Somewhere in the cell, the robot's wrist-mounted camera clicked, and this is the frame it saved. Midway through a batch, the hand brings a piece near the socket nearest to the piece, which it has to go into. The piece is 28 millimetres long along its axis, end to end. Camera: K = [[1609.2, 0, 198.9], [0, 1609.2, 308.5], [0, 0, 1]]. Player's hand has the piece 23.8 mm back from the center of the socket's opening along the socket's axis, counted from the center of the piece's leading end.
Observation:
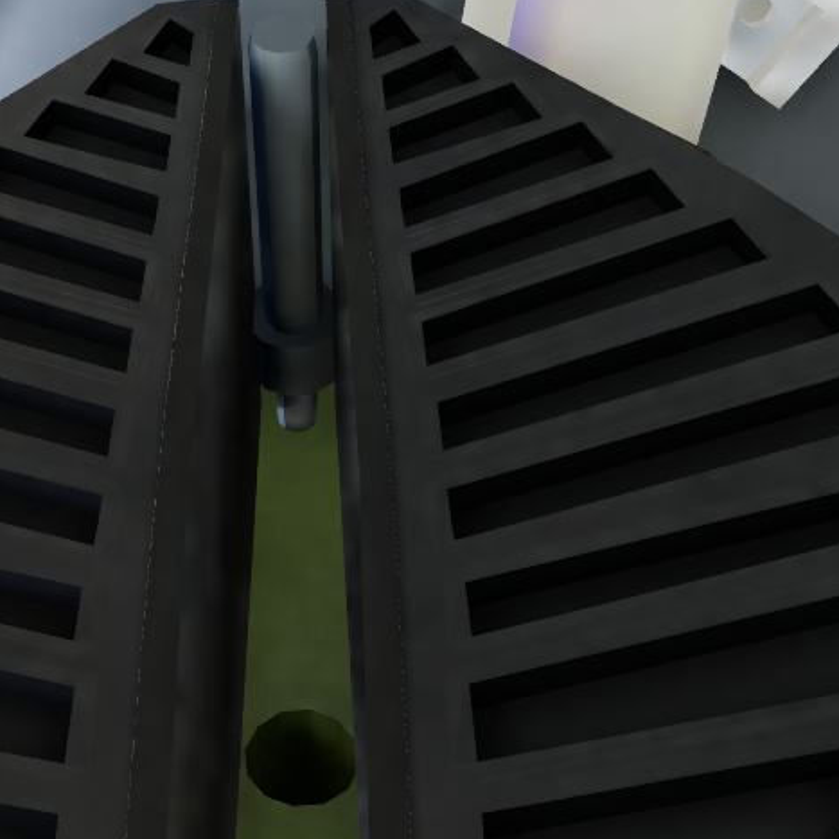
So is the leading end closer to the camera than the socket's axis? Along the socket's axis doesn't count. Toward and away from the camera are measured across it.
No
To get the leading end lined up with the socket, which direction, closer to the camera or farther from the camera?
Closer
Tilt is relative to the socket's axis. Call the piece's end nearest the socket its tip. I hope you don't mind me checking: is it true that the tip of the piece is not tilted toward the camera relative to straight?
Yes
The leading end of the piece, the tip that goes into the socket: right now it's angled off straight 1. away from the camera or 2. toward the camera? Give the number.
1
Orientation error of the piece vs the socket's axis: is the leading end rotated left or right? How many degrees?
Right, 1°
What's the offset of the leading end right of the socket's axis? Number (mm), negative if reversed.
-0.3
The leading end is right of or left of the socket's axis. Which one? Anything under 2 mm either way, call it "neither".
neither
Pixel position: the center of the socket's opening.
[301, 756]
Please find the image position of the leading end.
[297, 415]
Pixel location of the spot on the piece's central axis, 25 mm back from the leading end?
[287, 84]
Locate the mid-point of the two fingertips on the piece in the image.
[290, 227]
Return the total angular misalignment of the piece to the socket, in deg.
10°
